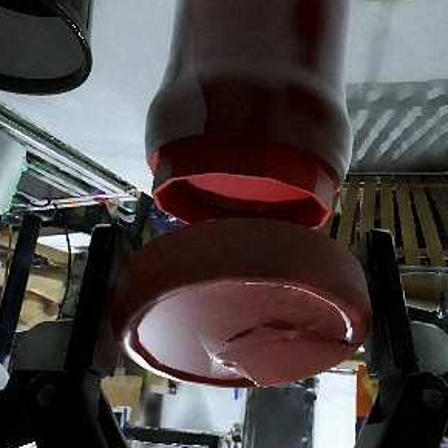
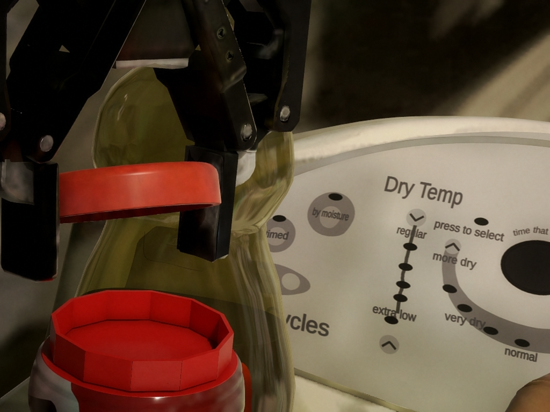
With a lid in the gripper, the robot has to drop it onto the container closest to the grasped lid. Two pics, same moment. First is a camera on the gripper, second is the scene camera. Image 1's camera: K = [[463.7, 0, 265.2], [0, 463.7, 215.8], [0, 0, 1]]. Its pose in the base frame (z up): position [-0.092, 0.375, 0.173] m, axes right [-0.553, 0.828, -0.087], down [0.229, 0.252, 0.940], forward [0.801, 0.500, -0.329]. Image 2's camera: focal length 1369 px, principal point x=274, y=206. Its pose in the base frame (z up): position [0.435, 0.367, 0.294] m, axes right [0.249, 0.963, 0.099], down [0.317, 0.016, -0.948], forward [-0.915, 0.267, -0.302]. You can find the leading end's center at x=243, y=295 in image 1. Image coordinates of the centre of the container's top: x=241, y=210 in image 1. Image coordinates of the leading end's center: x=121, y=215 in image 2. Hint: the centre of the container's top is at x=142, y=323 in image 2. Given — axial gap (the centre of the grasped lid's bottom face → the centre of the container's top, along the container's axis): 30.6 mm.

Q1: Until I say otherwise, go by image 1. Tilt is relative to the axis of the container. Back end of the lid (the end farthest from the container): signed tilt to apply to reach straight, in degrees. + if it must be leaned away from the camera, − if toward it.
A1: 22°
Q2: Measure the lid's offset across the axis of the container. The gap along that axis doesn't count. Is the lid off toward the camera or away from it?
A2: toward
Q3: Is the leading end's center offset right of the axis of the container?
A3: Yes
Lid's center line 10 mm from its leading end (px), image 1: x=243, y=329
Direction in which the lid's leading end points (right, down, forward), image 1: [-0.04, -0.75, 0.66]
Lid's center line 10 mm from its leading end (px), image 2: x=118, y=184
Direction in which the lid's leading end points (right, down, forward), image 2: [0.10, 0.99, -0.04]
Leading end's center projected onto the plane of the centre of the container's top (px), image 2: x=115, y=302
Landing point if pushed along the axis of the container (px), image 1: x=254, y=190
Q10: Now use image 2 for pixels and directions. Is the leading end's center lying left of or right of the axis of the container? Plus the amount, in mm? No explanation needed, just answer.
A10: 9.3 mm left
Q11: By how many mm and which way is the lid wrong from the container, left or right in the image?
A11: 9.3 mm left
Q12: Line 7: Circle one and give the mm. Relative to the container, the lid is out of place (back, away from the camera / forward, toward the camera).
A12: Back, away from the camera, 16.1 mm
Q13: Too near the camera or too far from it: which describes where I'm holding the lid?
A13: Too far from it.
